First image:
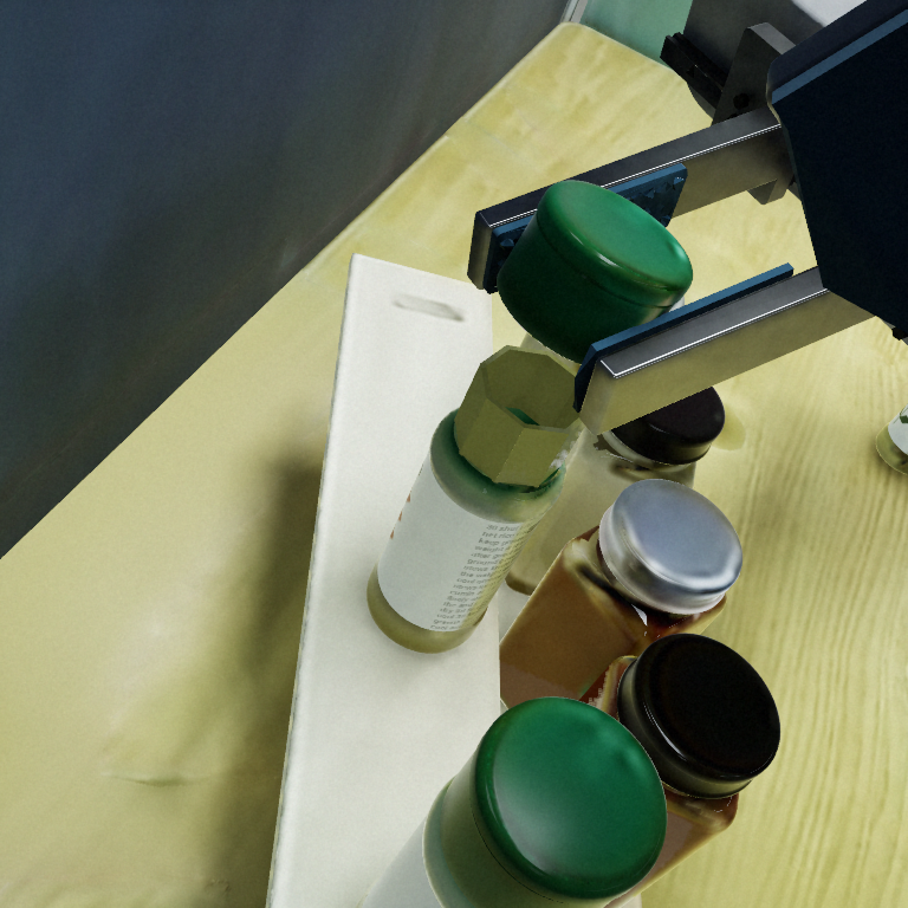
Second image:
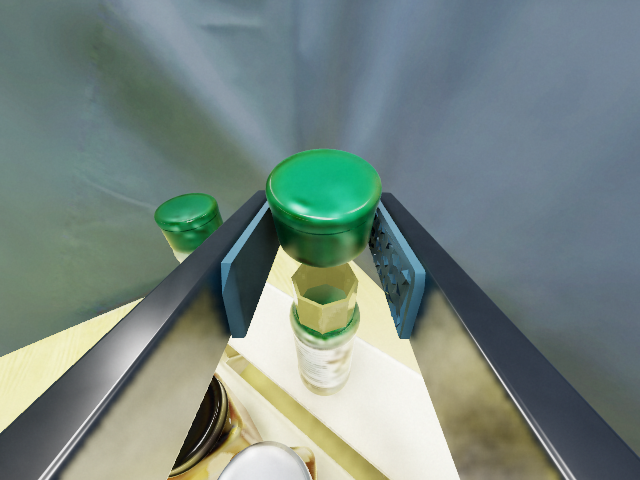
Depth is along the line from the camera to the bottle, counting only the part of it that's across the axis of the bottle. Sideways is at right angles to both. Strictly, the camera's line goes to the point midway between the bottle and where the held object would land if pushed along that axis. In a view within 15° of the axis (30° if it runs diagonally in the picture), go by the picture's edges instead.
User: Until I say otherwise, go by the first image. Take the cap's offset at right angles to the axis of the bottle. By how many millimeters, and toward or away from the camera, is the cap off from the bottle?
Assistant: 3.2 mm toward the camera.

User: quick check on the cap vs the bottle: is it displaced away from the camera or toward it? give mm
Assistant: toward the camera, 3.2 mm

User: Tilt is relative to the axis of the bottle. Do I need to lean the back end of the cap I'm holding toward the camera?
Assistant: Yes.

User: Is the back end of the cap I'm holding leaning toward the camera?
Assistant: No.

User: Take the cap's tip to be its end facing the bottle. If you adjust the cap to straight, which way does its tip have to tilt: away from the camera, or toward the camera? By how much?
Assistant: Away from the camera, 8.9 degrees

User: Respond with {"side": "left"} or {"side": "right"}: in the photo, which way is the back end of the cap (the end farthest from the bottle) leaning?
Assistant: {"side": "right"}

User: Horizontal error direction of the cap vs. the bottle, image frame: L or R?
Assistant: L
